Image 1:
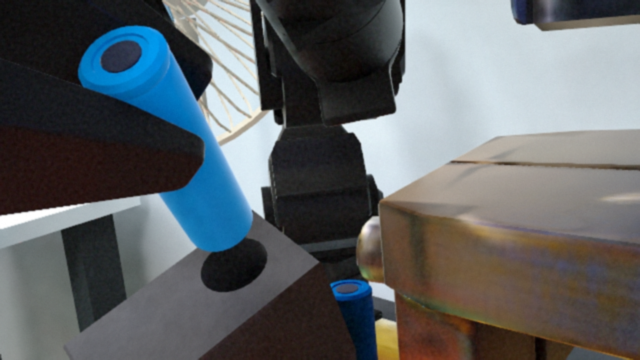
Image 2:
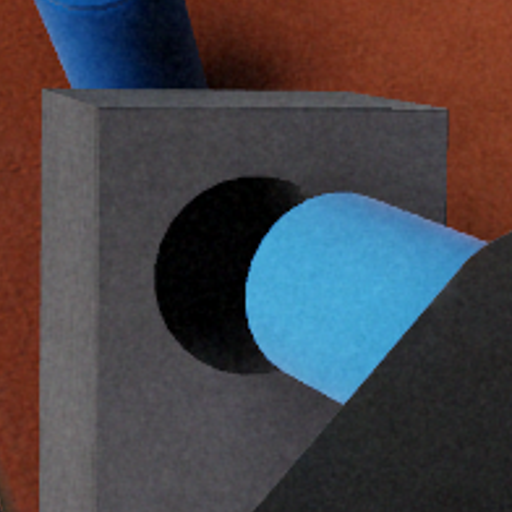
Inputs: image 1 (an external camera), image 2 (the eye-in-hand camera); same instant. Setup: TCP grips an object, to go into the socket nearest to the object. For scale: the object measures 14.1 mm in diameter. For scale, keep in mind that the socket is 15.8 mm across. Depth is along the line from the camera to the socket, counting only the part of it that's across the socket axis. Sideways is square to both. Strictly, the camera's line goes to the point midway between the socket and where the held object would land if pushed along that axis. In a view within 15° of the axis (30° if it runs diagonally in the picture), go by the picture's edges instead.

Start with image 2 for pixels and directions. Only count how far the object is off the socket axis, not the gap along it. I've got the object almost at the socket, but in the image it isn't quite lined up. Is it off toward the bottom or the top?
top
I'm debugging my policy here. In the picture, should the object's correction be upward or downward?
Downward
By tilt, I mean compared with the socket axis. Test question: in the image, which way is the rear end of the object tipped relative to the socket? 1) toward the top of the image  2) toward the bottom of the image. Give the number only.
2
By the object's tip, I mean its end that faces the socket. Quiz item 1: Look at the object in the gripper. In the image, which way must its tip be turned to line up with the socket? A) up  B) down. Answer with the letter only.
B
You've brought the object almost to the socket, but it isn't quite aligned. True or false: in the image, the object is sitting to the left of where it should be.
False
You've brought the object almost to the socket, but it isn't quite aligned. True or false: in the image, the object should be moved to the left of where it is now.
True
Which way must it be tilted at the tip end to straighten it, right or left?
right
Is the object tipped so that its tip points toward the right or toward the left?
Its tip points toward the left.
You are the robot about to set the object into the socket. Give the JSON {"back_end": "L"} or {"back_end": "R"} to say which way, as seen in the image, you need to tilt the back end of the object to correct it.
{"back_end": "L"}
